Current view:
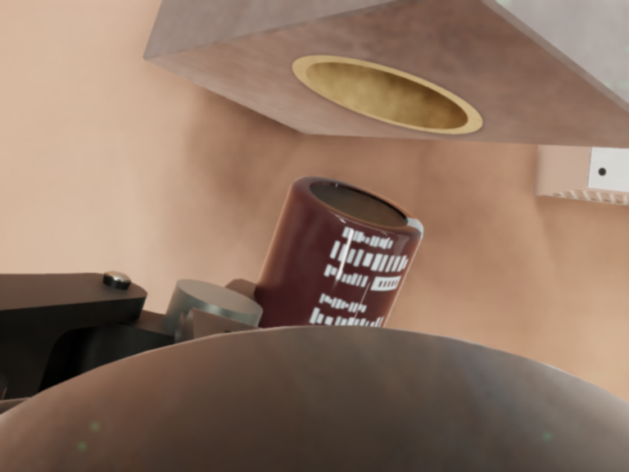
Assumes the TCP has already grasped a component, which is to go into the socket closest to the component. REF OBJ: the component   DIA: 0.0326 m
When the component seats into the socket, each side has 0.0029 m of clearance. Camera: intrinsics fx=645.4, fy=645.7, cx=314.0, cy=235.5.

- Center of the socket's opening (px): (385, 98)
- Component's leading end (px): (359, 202)
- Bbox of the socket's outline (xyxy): [306, 62, 467, 129]
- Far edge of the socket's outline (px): (379, 117)
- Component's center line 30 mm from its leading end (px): (317, 313)
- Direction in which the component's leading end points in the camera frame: [0.32, -0.89, -0.33]
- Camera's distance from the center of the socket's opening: 15.2 cm
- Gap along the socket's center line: 24 mm
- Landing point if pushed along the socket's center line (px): (391, 102)
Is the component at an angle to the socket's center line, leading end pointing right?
Yes
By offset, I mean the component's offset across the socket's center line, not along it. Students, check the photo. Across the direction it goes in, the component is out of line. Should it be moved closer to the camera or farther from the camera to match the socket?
Closer
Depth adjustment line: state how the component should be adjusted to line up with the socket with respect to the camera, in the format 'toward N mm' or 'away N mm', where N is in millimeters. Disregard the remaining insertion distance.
toward 2 mm
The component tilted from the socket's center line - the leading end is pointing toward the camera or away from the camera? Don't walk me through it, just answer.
Toward
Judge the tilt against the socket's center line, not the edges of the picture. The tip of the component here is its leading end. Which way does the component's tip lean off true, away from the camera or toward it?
Toward
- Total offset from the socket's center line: 3 mm
